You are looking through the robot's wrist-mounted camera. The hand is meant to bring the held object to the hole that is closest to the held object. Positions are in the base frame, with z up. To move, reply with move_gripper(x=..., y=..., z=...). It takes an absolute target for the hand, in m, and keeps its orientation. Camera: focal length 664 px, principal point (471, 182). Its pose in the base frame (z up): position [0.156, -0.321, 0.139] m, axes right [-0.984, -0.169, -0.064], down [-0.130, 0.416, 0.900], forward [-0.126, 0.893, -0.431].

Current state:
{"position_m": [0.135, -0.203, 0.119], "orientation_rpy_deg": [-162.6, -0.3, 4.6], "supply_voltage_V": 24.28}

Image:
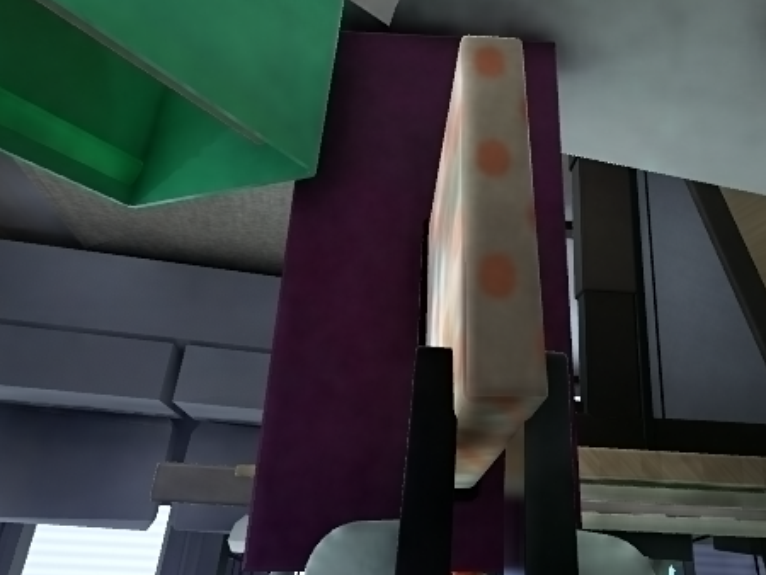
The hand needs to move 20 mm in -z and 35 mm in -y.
move_gripper(x=0.135, y=-0.238, z=0.099)
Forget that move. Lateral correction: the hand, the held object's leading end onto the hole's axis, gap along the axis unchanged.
move_gripper(x=0.135, y=-0.203, z=0.119)
